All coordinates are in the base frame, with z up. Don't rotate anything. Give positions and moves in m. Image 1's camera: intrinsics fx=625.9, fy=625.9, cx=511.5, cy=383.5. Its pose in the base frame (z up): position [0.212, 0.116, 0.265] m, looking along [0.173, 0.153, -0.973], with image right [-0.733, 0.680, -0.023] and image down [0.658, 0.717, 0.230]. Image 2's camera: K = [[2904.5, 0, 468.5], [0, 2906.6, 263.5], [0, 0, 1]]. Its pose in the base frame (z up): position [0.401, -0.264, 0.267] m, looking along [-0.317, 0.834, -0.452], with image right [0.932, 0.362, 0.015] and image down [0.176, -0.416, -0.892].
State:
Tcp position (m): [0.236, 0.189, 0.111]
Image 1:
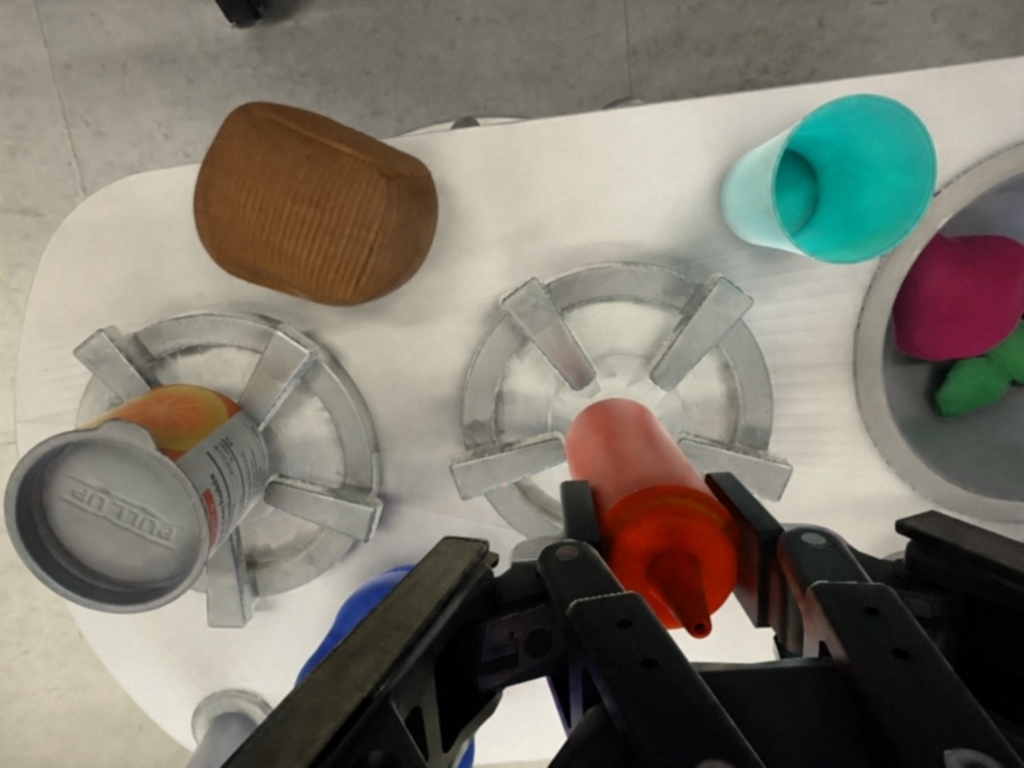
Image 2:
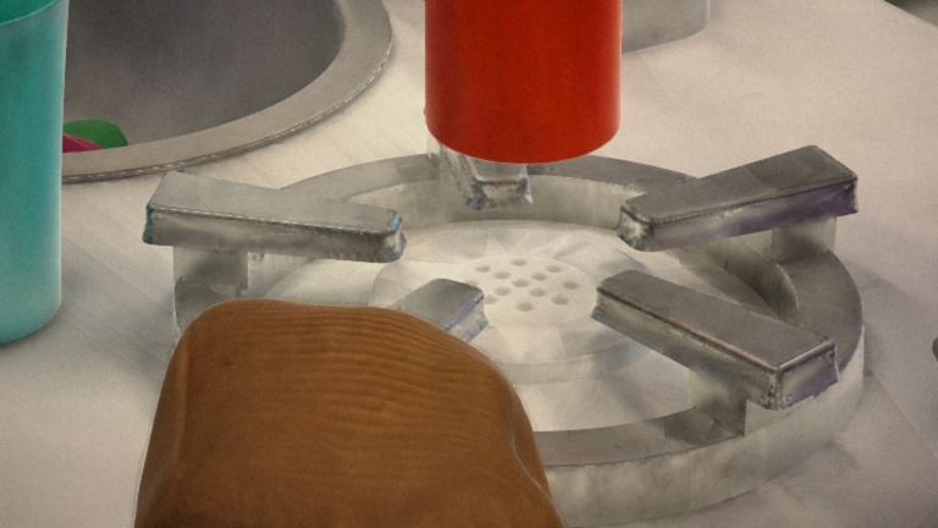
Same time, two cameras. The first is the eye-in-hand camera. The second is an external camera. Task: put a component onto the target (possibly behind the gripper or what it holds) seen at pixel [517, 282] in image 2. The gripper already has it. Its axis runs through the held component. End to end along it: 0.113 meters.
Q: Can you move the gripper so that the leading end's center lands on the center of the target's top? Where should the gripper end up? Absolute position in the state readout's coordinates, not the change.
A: [0.233, 0.195, 0.075]
